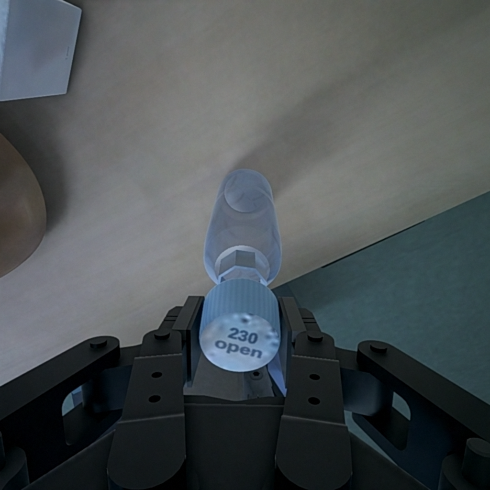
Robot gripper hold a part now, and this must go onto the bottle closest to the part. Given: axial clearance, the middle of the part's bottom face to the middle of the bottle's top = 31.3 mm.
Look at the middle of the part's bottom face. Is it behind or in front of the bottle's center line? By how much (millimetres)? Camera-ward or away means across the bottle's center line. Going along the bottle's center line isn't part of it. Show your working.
Leading end at x=241, y=308, bottle at x=241, y=287
Gap along the axis ≈ 31.3 mm
Pushed straight on, it lands at x=242, y=272
Its miss has a component of 15.1 px toward the viewer
Scale that way ≈ 1.58 px/mm
Offset = 15.1 / 1.58 = 9.6 mm
=> 9.6 mm in front

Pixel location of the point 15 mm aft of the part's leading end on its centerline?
x=240, y=331

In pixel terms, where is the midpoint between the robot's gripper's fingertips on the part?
x=240, y=322

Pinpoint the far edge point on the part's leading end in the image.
x=239, y=337

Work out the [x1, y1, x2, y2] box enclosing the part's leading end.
[203, 276, 278, 336]

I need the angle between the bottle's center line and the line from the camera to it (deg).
33

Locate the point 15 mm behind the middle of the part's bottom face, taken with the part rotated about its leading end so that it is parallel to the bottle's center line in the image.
x=240, y=330
